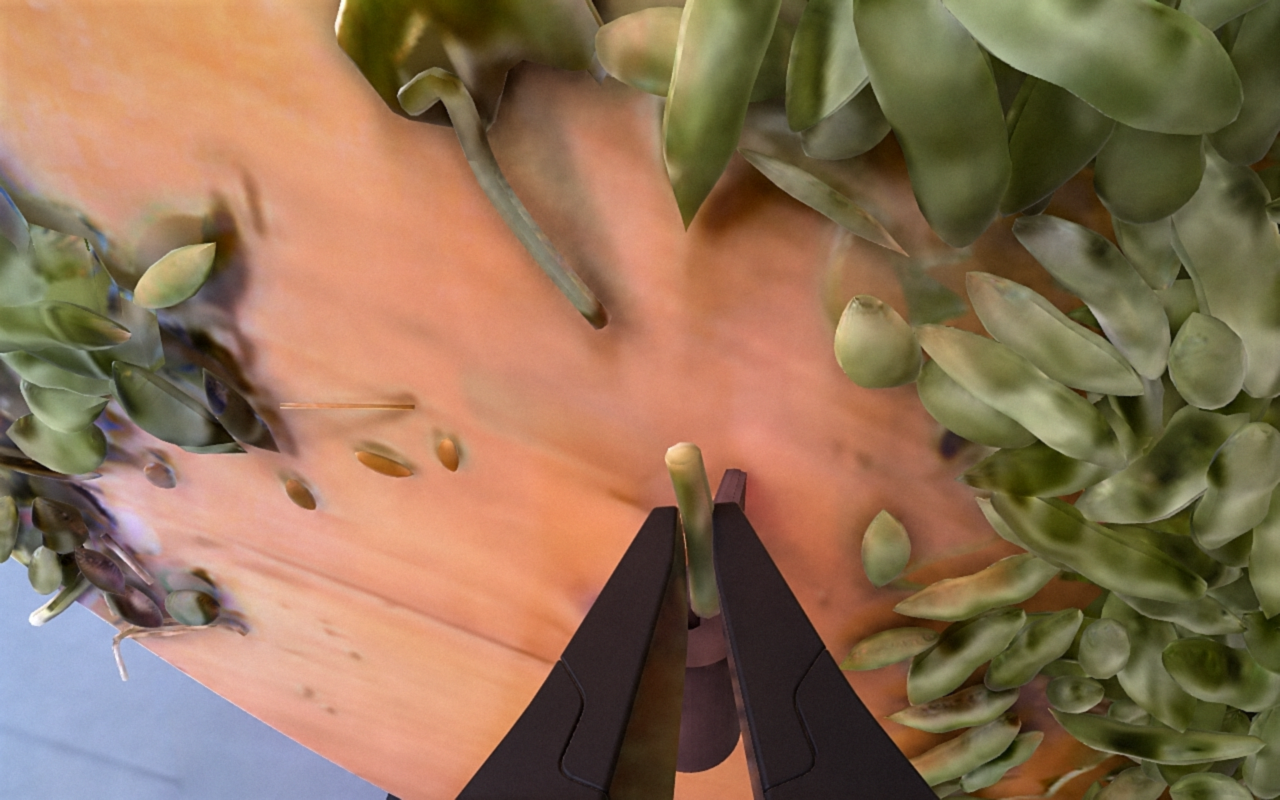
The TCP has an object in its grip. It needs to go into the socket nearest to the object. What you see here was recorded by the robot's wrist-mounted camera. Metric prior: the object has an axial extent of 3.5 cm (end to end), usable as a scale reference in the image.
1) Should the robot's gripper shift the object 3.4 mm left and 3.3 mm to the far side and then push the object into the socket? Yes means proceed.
No. Swing the object's tail end 7° right, pivoting on its leading end. Then make that move, and slide it straight in.
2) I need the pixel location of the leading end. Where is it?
[706, 607]
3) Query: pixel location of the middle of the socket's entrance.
[687, 615]
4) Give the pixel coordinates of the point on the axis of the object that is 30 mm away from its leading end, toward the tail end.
[686, 475]
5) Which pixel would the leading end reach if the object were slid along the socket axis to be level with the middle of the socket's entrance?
[706, 631]
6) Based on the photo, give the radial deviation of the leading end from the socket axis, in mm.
4.8 mm
